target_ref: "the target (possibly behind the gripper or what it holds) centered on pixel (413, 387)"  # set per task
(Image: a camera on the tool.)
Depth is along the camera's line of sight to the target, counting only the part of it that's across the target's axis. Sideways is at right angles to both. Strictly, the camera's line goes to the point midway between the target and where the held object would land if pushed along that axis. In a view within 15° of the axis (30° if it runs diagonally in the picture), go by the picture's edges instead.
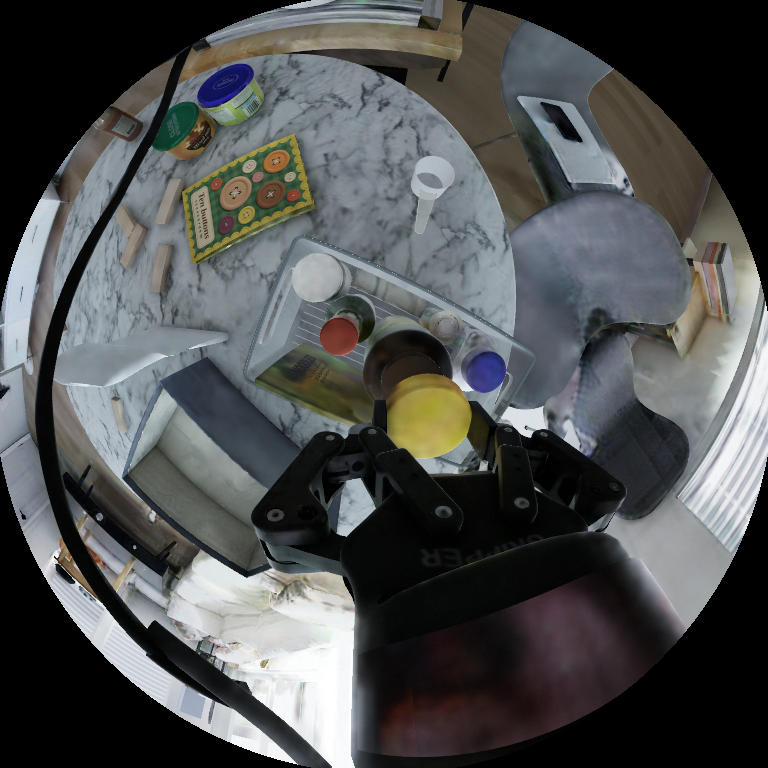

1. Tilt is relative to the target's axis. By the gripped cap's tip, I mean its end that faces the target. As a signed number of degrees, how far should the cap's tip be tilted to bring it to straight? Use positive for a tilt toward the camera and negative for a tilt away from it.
-7°
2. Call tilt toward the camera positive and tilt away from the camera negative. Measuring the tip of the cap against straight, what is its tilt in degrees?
+7°
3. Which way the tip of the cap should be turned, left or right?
It should be turned to the left.
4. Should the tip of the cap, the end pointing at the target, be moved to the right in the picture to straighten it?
No
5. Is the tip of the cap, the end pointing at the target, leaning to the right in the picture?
Yes
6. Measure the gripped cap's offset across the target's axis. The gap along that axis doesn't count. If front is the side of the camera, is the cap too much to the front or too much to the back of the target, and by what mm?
Too much to the back, 3.5 mm.
